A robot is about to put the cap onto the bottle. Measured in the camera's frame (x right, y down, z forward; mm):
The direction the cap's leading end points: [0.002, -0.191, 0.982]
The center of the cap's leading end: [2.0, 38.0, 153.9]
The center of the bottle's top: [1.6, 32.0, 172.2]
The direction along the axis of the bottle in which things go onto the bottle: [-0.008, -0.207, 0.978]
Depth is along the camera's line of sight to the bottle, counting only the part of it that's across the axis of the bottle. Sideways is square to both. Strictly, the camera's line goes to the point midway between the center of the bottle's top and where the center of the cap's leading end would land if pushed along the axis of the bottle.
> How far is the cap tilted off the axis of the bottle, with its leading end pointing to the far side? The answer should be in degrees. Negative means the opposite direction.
1

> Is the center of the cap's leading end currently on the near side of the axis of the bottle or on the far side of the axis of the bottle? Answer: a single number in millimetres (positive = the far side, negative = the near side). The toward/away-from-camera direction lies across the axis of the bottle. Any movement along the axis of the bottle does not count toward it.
2

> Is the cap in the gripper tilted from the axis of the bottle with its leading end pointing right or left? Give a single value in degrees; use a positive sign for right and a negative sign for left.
1
